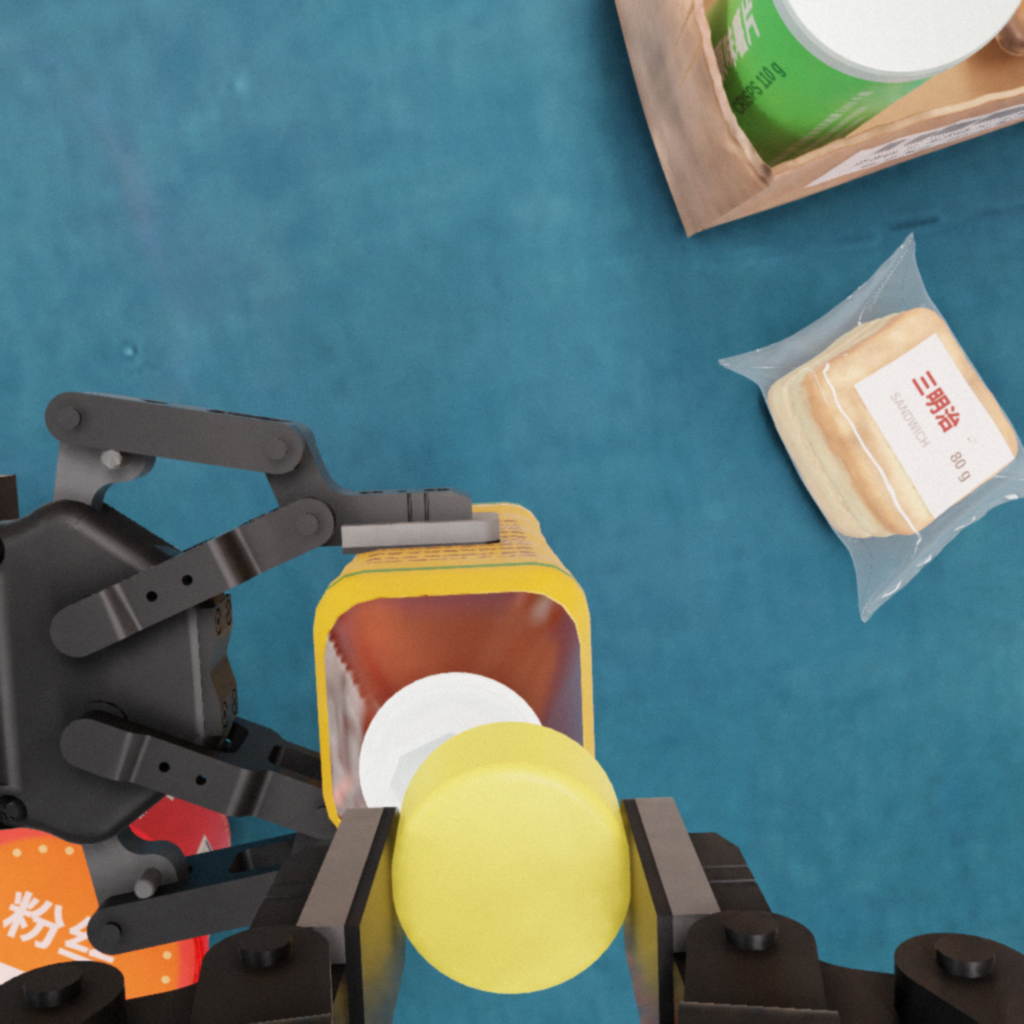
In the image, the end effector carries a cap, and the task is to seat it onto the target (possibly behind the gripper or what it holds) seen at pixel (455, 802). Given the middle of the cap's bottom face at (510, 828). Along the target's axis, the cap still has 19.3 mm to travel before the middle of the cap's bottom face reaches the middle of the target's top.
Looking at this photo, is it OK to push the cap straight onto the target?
Not yet. Move the cap 7.9 mm left and 2.9 mm away from the camera. Then slide it straight on.
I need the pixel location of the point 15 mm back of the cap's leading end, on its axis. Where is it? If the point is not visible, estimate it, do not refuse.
(511, 875)
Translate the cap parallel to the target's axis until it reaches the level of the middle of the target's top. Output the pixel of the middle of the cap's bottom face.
(505, 782)
